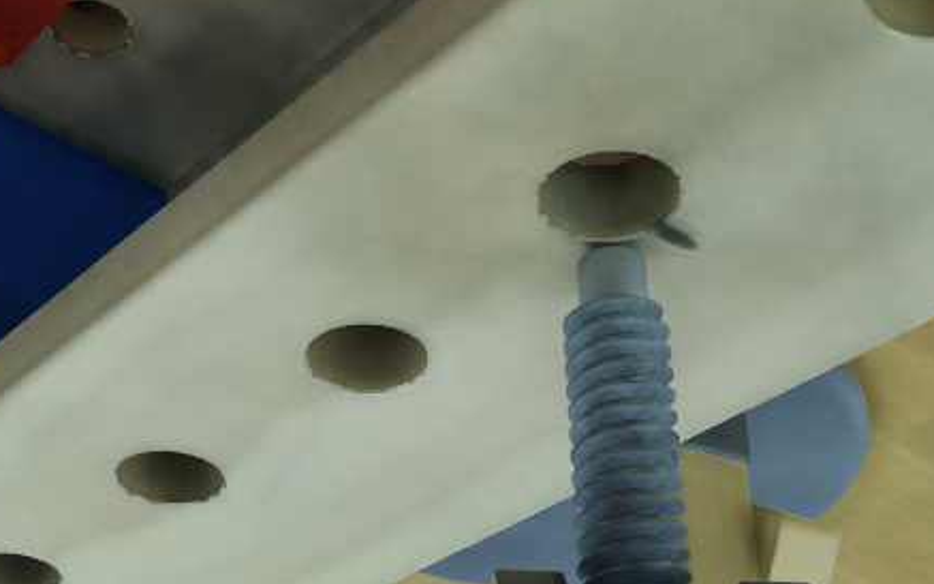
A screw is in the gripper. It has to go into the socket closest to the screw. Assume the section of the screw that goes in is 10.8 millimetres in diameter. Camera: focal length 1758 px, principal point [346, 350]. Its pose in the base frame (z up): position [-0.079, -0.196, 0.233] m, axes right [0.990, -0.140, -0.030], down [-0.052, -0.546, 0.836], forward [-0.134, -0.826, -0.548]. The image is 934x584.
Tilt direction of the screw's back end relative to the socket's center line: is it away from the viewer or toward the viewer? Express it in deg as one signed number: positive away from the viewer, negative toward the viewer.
7
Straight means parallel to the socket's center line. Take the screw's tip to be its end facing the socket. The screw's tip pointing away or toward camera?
toward
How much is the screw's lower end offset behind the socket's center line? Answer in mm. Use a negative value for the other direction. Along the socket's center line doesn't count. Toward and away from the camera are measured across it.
9
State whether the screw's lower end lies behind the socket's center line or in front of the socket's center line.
Behind
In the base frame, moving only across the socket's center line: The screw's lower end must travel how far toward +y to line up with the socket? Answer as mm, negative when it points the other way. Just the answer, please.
9
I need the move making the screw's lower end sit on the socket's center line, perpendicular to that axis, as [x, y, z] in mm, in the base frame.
[0.1, 9.2, 0.0]
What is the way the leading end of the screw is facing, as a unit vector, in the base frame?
[-0.01, 0.12, -0.99]
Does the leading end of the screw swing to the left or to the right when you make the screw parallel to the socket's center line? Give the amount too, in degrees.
0°
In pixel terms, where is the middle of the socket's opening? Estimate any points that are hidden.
[609, 197]
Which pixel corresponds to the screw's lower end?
[610, 260]
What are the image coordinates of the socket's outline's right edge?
[681, 192]
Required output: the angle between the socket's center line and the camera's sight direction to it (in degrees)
52°
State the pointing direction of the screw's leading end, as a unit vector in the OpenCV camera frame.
[0.00, -0.90, 0.44]
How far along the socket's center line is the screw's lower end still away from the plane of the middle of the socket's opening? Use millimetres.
1 mm
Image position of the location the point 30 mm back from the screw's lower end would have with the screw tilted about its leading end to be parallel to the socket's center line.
[626, 510]
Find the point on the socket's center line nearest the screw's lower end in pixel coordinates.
[610, 207]
